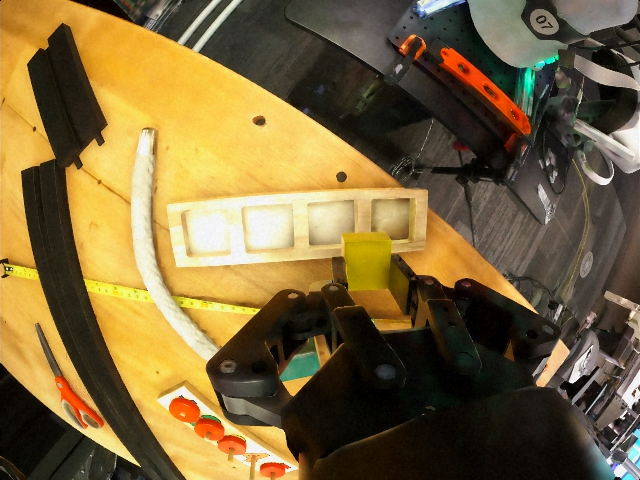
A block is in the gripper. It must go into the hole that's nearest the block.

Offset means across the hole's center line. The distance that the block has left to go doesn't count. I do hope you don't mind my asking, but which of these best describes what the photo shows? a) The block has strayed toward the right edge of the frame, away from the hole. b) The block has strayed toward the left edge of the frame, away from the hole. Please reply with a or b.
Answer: a
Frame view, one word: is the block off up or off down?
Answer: down
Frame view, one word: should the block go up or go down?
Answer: up
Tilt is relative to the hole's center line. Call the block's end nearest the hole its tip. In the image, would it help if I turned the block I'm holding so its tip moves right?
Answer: No
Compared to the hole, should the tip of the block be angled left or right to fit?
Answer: Left.
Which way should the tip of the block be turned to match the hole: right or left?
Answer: Left
